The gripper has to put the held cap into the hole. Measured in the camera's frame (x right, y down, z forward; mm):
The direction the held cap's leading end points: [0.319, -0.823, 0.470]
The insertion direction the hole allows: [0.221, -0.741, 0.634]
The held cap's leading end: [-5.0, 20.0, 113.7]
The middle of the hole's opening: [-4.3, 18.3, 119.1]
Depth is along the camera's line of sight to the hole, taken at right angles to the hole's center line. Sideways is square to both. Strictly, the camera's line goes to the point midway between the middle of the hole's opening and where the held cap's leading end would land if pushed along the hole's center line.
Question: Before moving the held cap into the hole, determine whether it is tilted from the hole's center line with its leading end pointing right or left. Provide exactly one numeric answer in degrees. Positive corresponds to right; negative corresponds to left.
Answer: +4.1

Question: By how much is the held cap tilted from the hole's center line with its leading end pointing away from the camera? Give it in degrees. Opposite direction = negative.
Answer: -11.3

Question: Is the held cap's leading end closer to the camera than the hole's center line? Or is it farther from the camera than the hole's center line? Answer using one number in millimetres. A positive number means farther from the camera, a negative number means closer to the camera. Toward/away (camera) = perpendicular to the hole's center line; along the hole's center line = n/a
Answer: -3.0
